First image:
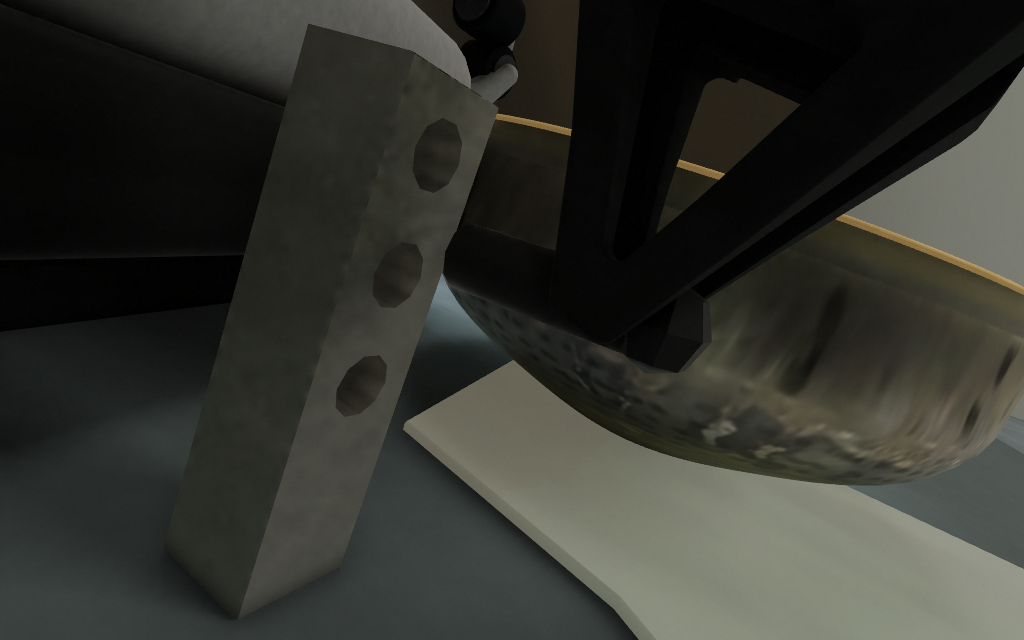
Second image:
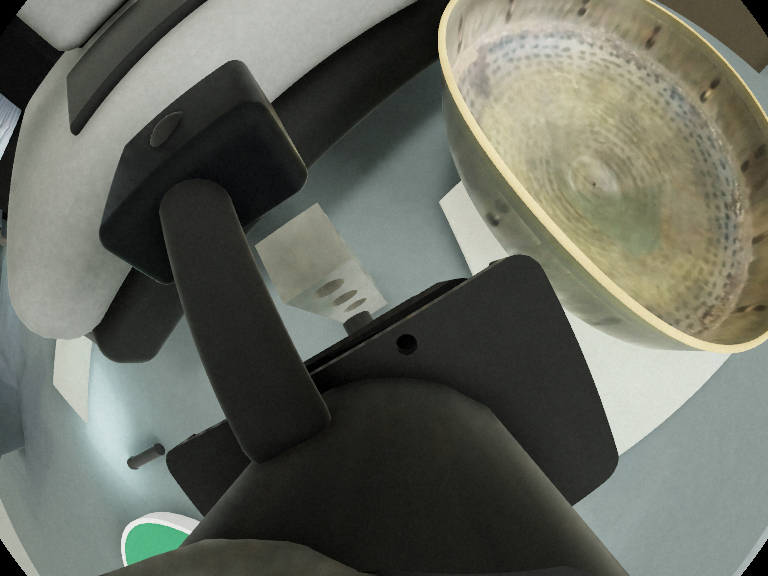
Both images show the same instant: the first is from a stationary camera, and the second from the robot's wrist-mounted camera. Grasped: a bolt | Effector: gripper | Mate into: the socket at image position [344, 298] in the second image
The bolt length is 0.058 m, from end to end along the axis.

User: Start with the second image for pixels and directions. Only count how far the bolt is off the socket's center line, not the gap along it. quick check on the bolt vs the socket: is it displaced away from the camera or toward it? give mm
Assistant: toward the camera, 11.1 mm
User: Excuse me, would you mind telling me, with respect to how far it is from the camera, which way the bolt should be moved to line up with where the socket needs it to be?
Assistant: Farther from the camera
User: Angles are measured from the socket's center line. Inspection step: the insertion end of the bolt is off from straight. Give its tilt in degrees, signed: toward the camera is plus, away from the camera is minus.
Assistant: -4°
